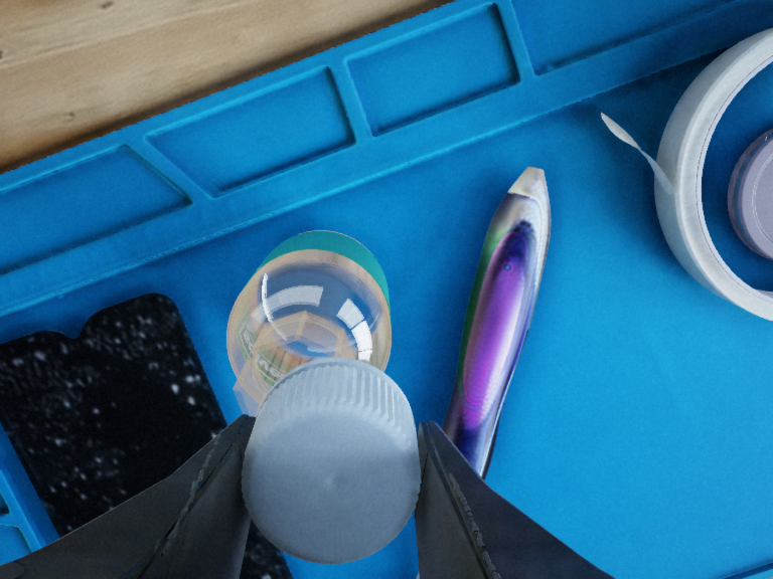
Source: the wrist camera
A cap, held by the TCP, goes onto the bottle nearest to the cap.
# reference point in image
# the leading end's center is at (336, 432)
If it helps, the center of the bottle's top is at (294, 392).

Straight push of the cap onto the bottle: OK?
No. Shift the cap 10.1 mm to the left and 1.6 mm nearer to the camera. Then guide it straight on.
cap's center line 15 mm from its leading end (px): (332, 465)
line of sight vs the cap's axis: 24°
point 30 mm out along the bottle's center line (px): (277, 452)
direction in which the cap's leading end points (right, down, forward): [-0.02, -0.22, 0.98]
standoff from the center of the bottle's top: 12.9 mm
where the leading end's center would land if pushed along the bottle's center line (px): (338, 408)
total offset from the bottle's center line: 10.3 mm
